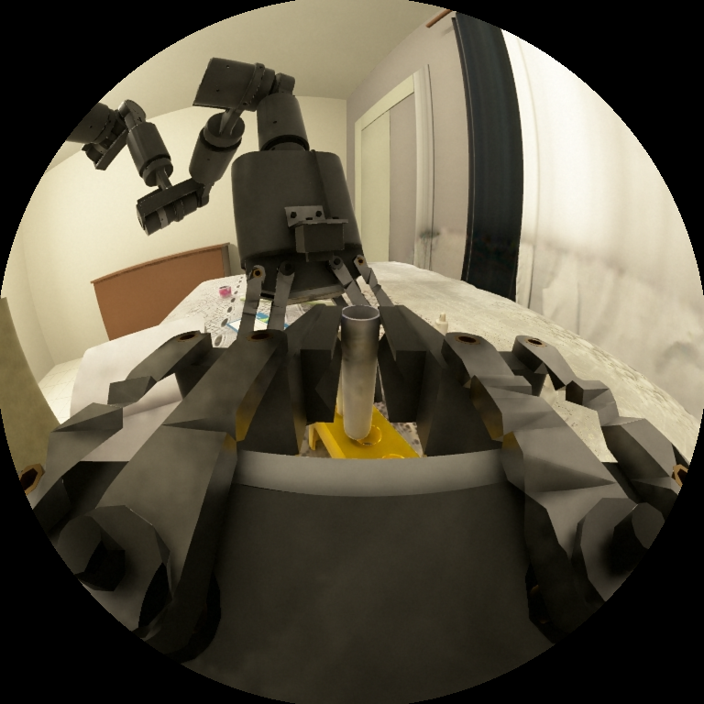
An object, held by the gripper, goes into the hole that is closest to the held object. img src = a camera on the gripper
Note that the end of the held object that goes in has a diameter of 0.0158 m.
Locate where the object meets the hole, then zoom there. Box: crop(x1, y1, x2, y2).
crop(290, 310, 430, 450)
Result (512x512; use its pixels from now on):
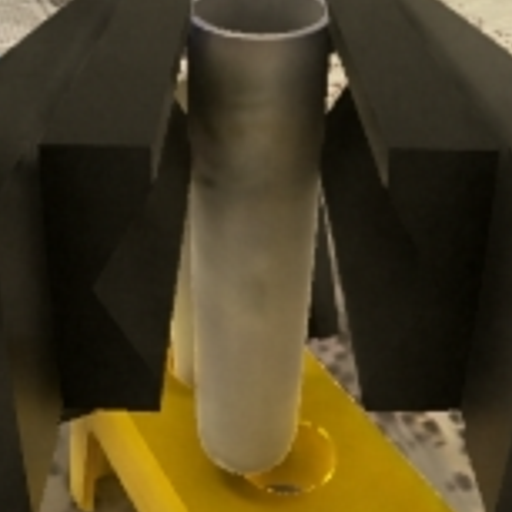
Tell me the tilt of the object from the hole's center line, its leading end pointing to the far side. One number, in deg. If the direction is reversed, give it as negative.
3
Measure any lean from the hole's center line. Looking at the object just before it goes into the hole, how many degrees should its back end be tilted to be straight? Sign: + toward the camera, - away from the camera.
-3°
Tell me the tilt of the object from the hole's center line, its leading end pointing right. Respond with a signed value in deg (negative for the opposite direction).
-1
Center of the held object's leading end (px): [246, 448]
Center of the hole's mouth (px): [286, 454]
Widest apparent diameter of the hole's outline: 97 px
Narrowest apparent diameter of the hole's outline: 71 px
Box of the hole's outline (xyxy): [238, 420, 335, 491]
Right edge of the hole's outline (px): [335, 455]
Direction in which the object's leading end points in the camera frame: [-0.01, 0.85, 0.53]
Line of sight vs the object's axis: 39°
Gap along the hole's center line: 1.3 mm
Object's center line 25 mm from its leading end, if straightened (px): [248, 332]
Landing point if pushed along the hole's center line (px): [246, 453]
